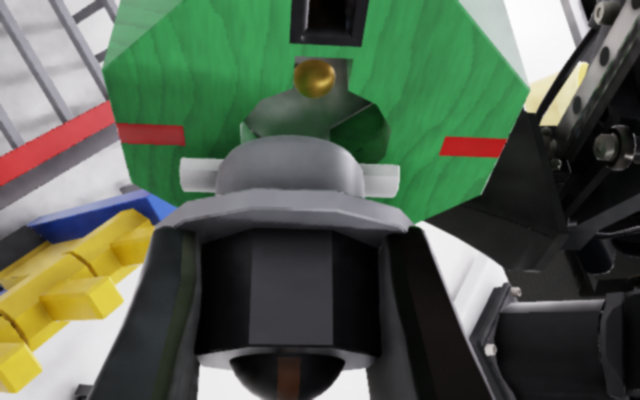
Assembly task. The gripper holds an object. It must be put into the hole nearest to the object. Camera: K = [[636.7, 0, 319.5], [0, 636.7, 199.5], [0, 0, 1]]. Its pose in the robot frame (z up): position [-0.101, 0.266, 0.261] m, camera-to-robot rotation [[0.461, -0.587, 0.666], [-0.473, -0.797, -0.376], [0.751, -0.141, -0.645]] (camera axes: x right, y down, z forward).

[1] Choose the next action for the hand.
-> Tilt the object's back end 13° to the near side, pivoting on its leading end. Move the object 0.42 cm right. Then slide it straight in.

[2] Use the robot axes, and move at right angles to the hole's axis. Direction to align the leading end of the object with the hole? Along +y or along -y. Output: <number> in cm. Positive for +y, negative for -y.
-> -0.20

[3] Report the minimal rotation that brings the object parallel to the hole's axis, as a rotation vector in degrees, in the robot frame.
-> [-6, 7, -9]

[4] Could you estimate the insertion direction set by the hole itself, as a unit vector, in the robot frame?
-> [0.86, 0.43, -0.28]

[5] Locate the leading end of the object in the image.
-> [290, 164]

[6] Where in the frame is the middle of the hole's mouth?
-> [315, 140]

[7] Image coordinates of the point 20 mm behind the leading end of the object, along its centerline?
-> [288, 282]

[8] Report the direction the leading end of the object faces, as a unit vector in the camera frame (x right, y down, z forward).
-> [0.00, -0.92, 0.38]

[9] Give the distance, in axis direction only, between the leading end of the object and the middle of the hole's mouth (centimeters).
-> 0.53 cm

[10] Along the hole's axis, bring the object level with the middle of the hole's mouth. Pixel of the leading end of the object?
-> [291, 140]
